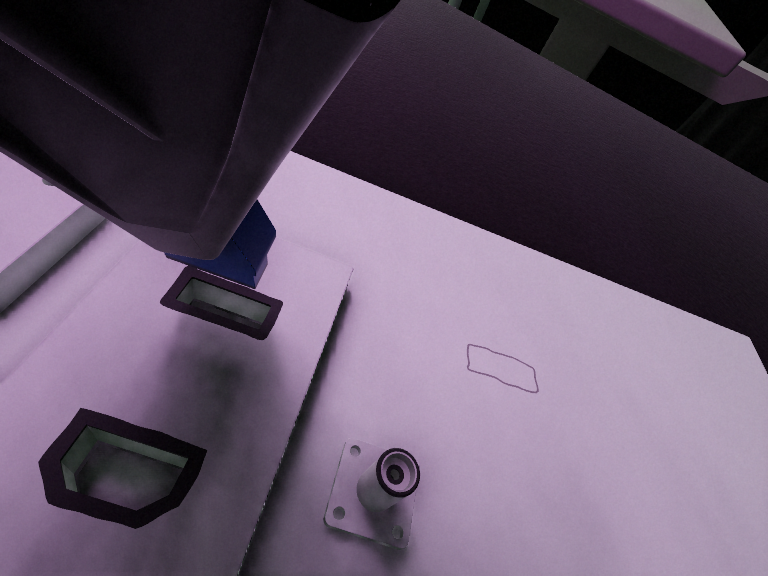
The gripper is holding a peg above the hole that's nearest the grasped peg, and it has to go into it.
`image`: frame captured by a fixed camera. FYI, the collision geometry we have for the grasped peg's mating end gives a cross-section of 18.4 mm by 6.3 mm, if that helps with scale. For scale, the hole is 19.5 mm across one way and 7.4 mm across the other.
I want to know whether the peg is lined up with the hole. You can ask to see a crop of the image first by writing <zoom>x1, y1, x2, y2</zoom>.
<zoom>100, 180, 300, 380</zoom>
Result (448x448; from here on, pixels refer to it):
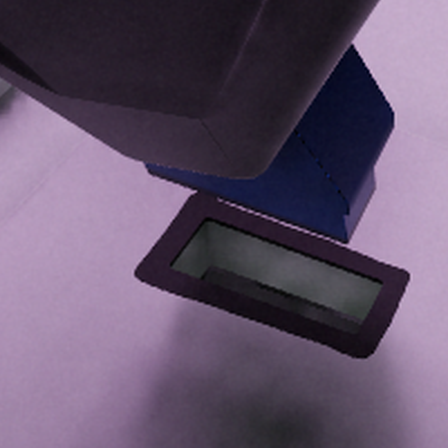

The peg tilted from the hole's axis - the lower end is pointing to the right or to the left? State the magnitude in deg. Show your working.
Lower end at (265,181)
10 mm back along its center line: (247,123)
If it were straight, that would be at (264,102)
The difference has a component of 16.9 px to the left
At about 13.33 px/mm, that's 16.9 / 13.33 = 1.3 mm
Its upper end leans asin(1.3 / 10) = 7° that way, so its lower end points to the right
Answer: 7 degrees right

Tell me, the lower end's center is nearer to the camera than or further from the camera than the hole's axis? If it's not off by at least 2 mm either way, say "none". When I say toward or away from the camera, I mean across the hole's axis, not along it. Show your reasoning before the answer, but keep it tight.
Lower end at (265,181), hole at (280,274)
Gap along the axis ≈ 13.4 mm
Pushed straight in, it lands at (265,266)
Its miss has a component of 7.7 px further from the camera
Scale that way ≈ 8.07 px/mm
Offset = 7.7 / 8.07 = 1.0 mm
Answer: none

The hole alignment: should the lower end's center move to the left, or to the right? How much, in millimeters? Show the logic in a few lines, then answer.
Lower end at (265,181), hole at (280,274)
Gap along the axis ≈ 13.4 mm
Pushed straight in, it lands at (265,266)
Its miss has a component of 14.5 px to the left
Scale that way ≈ 10.62 px/mm
Offset = 14.5 / 10.62 = 1.4 mm
Answer: 1.4 mm right

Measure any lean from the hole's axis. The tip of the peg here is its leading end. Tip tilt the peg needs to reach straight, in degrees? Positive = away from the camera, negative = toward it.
-13°

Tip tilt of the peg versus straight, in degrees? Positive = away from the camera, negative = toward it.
+13°
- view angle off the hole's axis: 35 degrees
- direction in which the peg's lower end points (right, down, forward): [-0.22, 0.41, 0.89]
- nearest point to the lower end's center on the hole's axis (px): (281,189)
